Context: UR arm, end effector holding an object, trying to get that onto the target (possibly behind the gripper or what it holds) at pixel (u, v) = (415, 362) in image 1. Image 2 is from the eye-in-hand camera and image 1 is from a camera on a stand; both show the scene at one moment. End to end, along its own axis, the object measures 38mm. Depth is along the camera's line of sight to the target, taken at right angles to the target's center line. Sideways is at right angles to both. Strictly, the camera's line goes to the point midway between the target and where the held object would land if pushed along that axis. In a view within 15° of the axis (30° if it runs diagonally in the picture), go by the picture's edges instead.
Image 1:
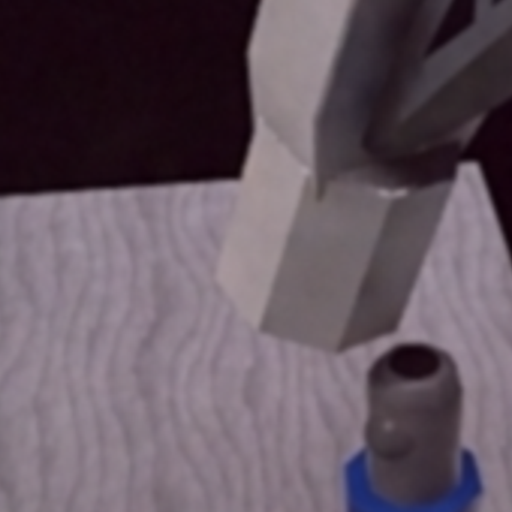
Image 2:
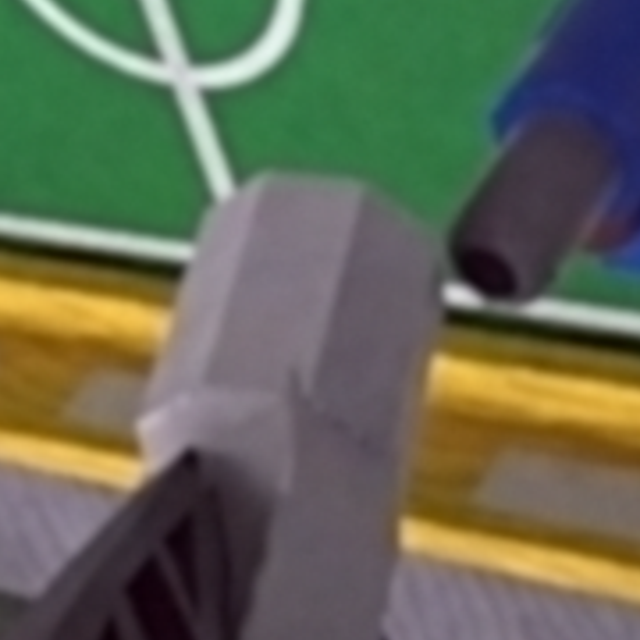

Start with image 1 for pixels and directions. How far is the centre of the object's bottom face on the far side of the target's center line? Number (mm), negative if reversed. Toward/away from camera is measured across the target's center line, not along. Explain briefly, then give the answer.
Image 1: leading end at (311, 281), target at (415, 362)
Image 2: leading end at (327, 253), target at (489, 274)
Let g be the gap along the axis, d the offset away from image 1's camera, and s the offset to the right in image 1
s ≈ -8.8 mm
In image 1 it looks 6.8 mm out along the axis: 0.78 g + 0.63 d + 0.02 s = 6.8
In image 2 it looks 5.0 mm out along the axis: 0.78 g - 0.53 d - 0.33 s = 5.0
Solving: g = 5.5 mm, d = 4.2 mm
Answer: 4.2
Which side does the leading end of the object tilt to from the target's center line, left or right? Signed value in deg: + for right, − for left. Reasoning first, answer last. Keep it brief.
Leading end at (311, 281)
20 mm back along its center line: (371, 101)
If it were straight, that would be at (305, 77)
The difference has a component of 66.5 px right
At about 12.78 px/mm, that's 66.5 / 12.78 = 5.2 mm
Its rear end leans asin(5.2 / 20) = 15° that way, so its leading end points left
Answer: -15
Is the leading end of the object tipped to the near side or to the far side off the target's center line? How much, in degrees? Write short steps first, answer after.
If it were straight, the object would be seen about 54° from end-on
It's seen about 48° from end-on
Its rear end leans 54 - 48 = 6° to the near side, so its leading end points to the far side
Answer: far side, 6°
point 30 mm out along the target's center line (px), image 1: (419, 52)
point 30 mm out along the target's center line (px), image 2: (271, 604)
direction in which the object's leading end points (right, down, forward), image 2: [0.23, -0.63, 0.74]
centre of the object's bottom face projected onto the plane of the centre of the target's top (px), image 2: (366, 200)
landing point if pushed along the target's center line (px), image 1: (313, 333)
